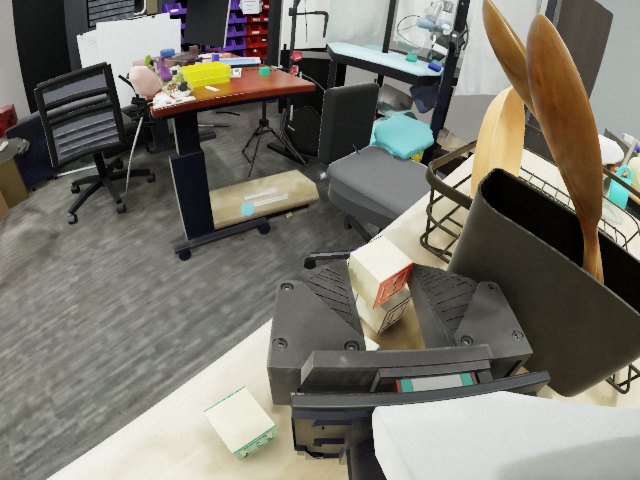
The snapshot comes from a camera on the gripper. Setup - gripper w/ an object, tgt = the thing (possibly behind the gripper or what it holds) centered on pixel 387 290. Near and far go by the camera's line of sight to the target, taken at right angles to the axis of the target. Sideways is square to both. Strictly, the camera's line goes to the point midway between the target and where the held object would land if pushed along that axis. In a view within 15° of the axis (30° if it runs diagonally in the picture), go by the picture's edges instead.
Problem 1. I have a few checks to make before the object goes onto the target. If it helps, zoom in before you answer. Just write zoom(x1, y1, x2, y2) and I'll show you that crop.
zoom(270, 240, 410, 380)
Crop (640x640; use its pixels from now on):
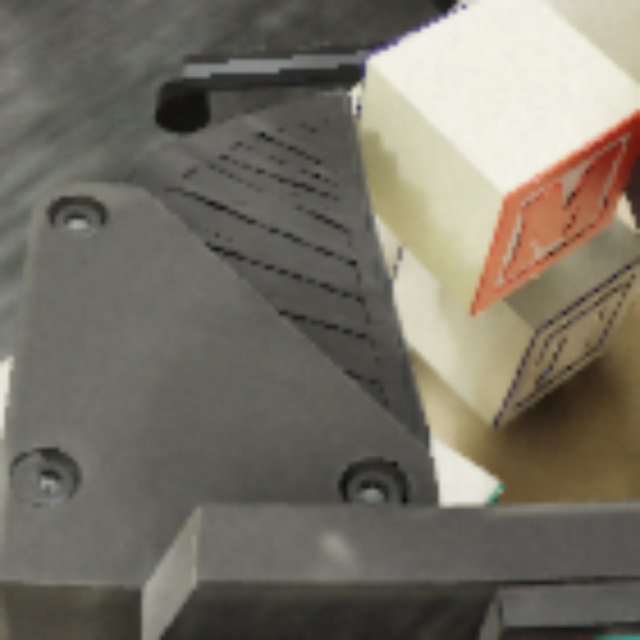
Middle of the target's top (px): [535, 230]
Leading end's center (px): [478, 205]
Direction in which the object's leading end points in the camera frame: [-0.03, 0.71, 0.71]
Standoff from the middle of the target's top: 1.12 cm
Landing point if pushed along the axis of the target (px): [463, 250]
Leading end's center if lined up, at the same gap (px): [552, 185]

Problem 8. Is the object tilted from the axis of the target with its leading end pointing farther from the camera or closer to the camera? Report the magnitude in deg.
Farther, 4°

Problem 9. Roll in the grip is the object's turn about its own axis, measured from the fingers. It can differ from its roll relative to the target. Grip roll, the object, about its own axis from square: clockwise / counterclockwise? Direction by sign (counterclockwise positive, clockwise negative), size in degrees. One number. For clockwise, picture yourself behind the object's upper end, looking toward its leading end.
+35

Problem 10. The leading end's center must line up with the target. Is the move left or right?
Right

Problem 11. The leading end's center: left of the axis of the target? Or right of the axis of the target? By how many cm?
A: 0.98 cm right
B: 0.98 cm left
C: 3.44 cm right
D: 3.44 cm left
B

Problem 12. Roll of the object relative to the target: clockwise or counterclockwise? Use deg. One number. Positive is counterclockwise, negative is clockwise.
-2

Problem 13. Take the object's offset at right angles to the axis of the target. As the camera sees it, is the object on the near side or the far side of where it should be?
the near side

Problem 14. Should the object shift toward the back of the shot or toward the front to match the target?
Toward the back
